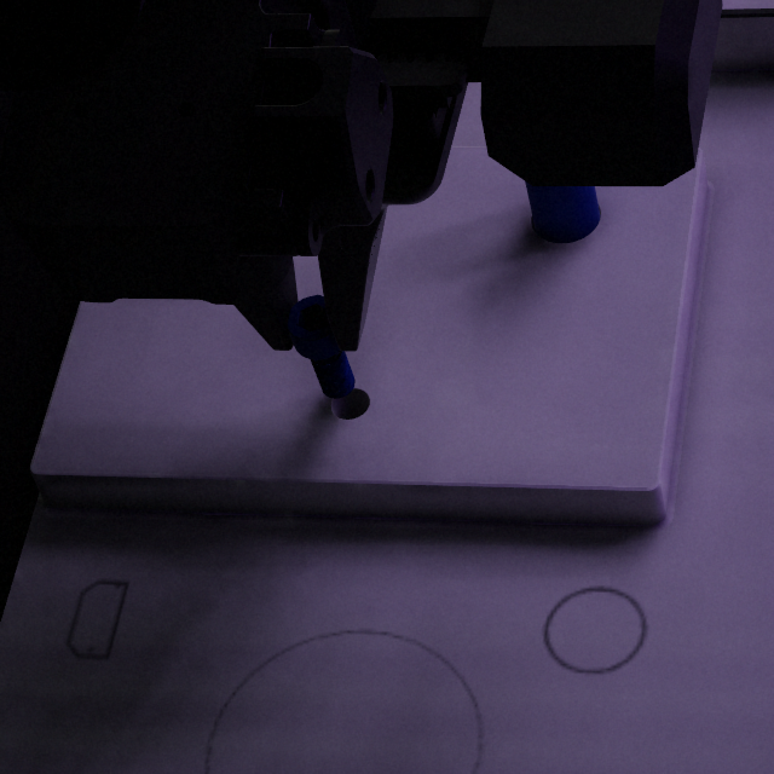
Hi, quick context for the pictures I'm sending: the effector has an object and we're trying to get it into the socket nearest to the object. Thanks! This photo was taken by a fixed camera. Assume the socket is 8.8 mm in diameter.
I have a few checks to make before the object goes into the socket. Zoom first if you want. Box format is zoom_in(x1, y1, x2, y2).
zoom_in(220, 260, 410, 450)
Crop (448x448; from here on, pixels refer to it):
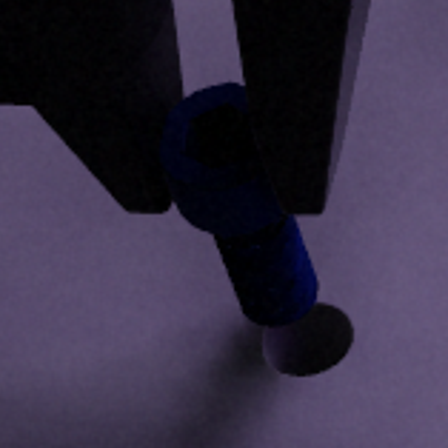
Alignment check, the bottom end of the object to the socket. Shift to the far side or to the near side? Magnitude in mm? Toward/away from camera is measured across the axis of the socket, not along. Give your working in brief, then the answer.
Lower end at (280, 295), socket at (307, 339)
Gap along the axis ≈ 4.1 mm
Pushed straight in, it lands at (288, 321)
Its miss has a component of 22.8 px to the far side
Scale that way ≈ 7.7 px/mm
Offset = 22.8 / 7.7 = 3.0 mm
=> near side, 3.0 mm
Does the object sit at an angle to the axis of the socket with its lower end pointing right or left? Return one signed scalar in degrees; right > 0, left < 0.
2
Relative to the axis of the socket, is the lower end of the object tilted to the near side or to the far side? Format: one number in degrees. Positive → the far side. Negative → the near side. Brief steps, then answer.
If it were straight, the object would be seen about 40° from end-on
It's seen about 35° from end-on
Its top leans 40 - 35 = 5° to the near side, so its lower end points to the far side
=> 5
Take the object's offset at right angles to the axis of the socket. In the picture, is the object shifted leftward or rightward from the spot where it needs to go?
It's shifted leftward.
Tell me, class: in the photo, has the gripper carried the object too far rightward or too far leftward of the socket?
It has carried it too far leftward.
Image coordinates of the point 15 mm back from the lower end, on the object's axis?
(248, 212)
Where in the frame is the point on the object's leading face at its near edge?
(290, 328)
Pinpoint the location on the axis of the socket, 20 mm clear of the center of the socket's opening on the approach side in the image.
(267, 212)
